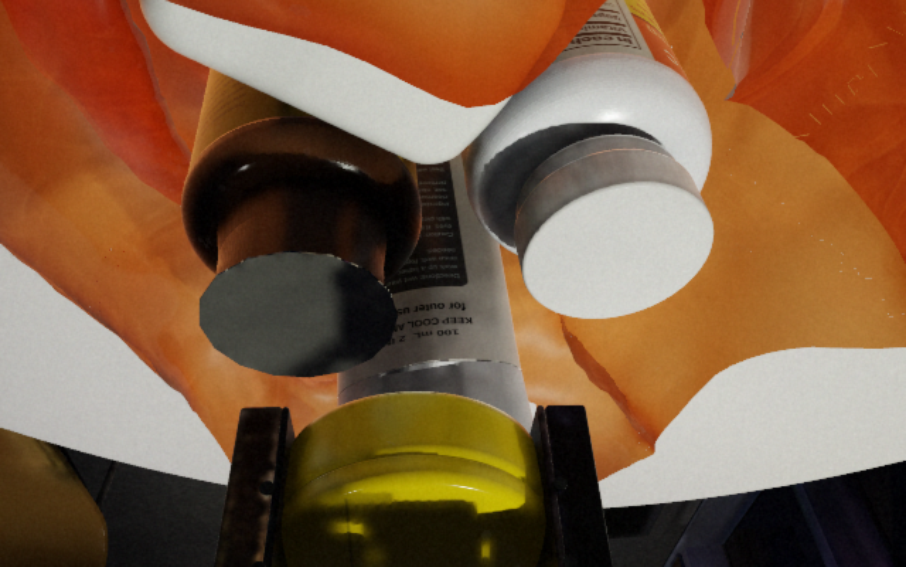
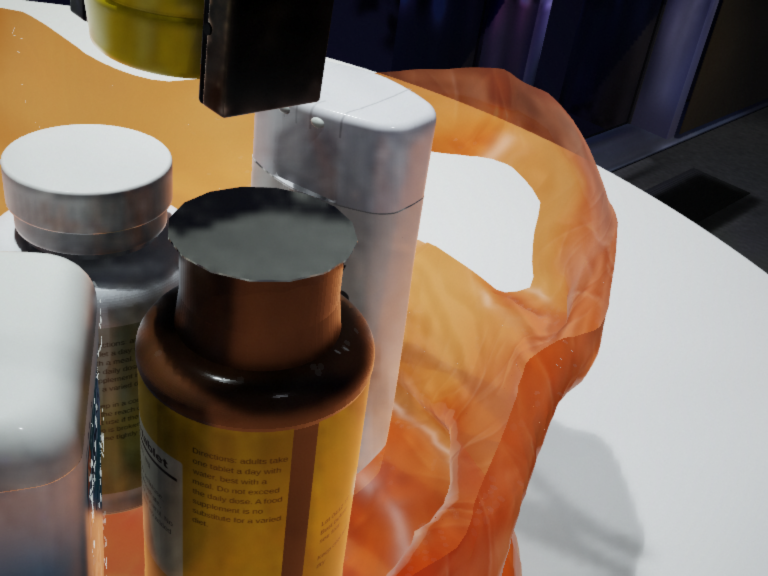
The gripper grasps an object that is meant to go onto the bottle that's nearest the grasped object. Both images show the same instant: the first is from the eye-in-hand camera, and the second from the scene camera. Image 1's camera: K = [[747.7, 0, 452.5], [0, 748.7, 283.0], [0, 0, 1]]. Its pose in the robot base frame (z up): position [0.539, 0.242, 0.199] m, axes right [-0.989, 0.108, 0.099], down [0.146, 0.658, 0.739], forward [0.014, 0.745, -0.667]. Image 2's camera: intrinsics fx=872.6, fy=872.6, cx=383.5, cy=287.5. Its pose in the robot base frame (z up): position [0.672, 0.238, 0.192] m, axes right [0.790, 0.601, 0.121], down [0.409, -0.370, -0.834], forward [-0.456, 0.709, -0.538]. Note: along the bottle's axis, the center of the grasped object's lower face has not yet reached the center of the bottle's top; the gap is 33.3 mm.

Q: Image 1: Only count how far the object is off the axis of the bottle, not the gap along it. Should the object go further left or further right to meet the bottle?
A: left
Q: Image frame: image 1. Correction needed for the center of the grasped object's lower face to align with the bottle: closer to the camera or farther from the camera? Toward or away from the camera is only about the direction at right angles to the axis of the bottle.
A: farther
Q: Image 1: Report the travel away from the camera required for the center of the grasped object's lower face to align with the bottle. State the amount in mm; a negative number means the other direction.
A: 2.7
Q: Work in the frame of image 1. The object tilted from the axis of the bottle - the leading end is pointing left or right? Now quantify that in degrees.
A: 3° right
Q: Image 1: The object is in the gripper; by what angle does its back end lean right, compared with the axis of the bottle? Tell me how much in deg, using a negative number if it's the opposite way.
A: -3
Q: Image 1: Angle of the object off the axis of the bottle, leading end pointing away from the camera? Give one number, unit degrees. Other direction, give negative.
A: 4
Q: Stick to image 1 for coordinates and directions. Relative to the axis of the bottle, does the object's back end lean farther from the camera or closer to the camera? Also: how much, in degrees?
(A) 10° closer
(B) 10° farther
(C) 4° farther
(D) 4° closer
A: D
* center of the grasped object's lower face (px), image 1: (413, 468)
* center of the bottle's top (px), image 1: (300, 320)
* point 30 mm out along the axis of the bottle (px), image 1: (293, 463)
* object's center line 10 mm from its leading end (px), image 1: (414, 526)
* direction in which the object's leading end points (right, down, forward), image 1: [-0.05, -0.69, 0.72]
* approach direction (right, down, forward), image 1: [-0.10, -0.74, 0.67]
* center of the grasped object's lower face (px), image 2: (201, 32)
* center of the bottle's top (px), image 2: (263, 229)
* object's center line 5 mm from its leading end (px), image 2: (200, 6)
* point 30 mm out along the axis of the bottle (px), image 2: (271, 82)
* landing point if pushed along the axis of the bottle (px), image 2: (199, 192)
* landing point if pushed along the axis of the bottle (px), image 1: (402, 310)
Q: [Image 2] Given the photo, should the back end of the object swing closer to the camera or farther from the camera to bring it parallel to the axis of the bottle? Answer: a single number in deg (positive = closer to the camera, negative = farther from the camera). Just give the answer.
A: -5
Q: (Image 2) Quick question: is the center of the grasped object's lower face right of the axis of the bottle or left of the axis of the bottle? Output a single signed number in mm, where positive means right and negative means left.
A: -12.9
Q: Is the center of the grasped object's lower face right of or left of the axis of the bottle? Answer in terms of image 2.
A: left
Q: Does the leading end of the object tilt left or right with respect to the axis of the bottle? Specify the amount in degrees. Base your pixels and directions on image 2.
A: 1° right
